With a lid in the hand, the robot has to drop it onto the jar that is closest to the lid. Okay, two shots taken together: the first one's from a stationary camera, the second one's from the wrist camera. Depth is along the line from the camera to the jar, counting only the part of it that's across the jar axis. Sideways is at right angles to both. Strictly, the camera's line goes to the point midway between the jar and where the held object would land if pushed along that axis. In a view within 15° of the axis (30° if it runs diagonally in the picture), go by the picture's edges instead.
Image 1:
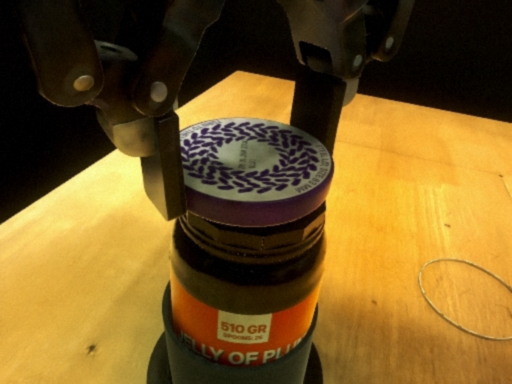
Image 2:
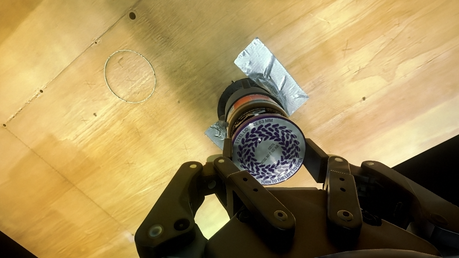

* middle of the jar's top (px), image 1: [254, 187]
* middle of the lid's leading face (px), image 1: [247, 173]
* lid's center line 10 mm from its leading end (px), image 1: [248, 151]
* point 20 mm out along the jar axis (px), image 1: [258, 143]
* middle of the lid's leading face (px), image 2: [266, 148]
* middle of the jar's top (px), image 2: [263, 143]
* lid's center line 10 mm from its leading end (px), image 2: [268, 153]
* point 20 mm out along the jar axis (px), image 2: [267, 152]
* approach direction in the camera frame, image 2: [0.01, -0.32, 0.95]
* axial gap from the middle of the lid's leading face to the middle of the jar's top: 5.4 mm
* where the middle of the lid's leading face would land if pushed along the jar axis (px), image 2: [265, 146]
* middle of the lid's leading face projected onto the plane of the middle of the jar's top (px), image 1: [246, 184]
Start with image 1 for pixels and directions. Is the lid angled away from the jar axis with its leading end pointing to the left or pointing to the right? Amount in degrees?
right, 1°
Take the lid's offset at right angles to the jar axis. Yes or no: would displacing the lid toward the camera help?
Yes
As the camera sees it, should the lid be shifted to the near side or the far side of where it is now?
the near side
